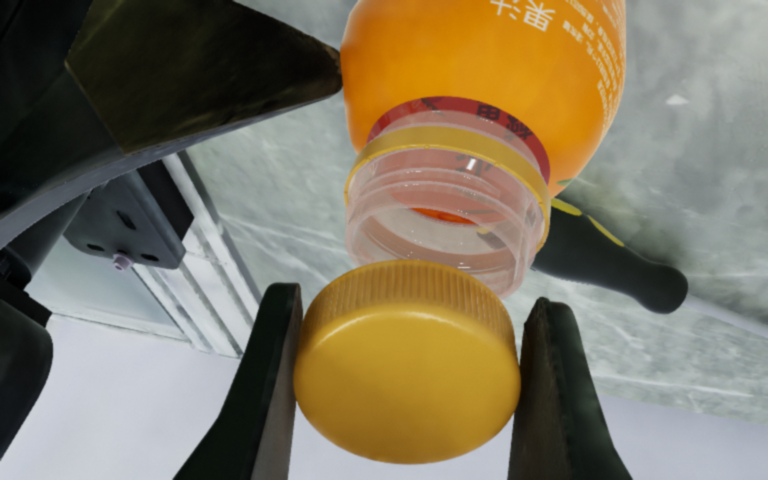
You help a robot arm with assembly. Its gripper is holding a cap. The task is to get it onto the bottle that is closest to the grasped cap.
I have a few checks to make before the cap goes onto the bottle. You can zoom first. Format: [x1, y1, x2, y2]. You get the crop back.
[220, 80, 620, 480]
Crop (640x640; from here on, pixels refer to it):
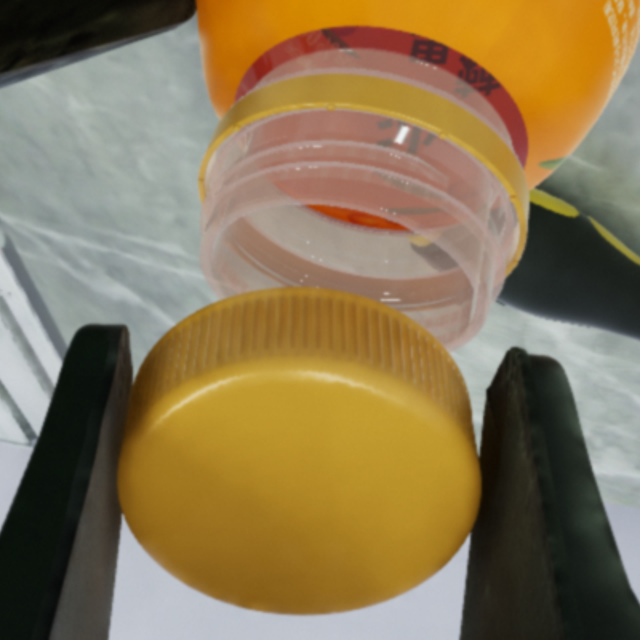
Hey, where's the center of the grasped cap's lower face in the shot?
(299, 423)
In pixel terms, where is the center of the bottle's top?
(339, 290)
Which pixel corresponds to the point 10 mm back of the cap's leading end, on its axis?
(297, 486)
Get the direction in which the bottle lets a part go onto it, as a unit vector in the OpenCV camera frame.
[0.24, -0.80, 0.54]
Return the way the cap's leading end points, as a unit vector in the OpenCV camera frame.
[0.04, -0.56, 0.83]
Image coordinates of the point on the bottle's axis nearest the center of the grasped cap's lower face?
(316, 386)
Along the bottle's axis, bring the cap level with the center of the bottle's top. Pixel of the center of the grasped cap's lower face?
(321, 333)
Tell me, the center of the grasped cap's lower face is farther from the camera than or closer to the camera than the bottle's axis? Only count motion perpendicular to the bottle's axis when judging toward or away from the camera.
Farther
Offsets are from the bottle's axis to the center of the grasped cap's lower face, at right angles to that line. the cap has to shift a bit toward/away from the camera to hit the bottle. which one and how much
toward, 10.8 mm
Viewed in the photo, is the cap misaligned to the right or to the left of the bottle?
Left
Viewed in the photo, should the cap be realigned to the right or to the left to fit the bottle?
Right
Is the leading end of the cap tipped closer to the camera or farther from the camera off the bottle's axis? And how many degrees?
23° farther
